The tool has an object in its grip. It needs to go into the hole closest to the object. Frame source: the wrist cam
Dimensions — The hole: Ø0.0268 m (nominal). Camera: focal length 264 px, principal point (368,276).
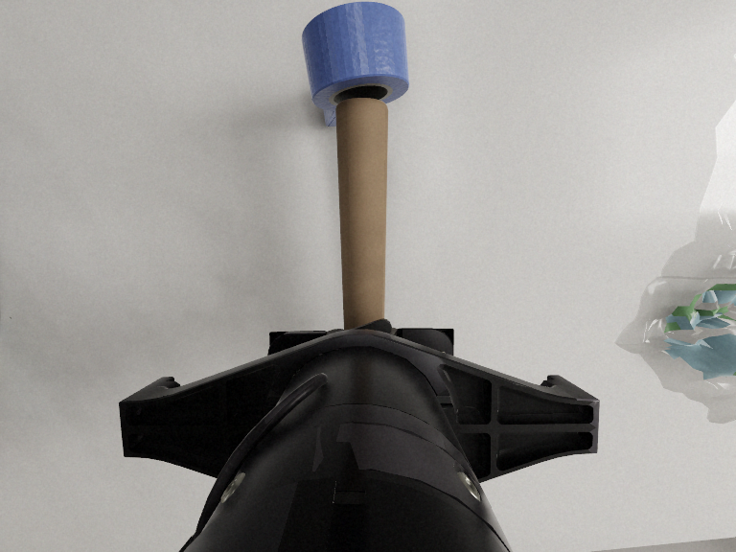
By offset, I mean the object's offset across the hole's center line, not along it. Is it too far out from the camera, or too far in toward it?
Too far in toward the camera, 3.2 mm.
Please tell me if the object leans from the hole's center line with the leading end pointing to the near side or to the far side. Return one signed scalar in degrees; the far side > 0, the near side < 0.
0
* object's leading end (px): (361,104)
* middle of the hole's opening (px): (360,96)
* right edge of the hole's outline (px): (387,92)
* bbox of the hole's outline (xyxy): [333, 85, 387, 105]
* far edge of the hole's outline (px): (361,104)
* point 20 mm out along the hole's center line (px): (366,140)
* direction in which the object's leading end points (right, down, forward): [0.00, -0.95, -0.32]
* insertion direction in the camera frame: [-0.13, -0.94, -0.31]
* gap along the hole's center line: 4.2 mm
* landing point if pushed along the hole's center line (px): (360,94)
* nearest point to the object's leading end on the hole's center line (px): (361,106)
